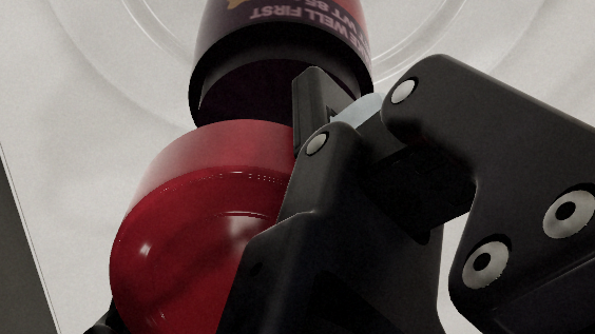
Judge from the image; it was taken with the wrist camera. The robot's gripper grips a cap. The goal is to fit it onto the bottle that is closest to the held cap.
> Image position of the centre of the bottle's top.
(280, 128)

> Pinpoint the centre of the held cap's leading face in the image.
(249, 226)

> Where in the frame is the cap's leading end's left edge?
(132, 217)

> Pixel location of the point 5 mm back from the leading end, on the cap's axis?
(247, 238)

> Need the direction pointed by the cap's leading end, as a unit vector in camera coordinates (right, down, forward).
[0.04, -0.41, 0.91]

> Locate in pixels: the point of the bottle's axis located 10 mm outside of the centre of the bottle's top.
(279, 153)

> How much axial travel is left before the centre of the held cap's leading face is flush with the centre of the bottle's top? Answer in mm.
38 mm

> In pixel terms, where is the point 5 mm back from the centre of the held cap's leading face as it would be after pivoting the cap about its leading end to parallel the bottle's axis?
(248, 243)

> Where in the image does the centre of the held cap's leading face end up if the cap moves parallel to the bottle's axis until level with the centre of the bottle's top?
(257, 116)

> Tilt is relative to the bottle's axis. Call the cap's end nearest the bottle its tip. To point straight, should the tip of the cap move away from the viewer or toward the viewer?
toward

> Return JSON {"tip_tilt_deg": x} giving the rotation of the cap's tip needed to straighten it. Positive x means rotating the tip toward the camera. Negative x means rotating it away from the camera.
{"tip_tilt_deg": 13}

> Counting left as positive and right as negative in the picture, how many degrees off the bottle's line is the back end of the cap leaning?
2°

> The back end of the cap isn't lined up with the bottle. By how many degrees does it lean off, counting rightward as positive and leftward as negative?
-2°

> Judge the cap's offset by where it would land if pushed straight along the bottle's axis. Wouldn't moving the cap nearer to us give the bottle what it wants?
No
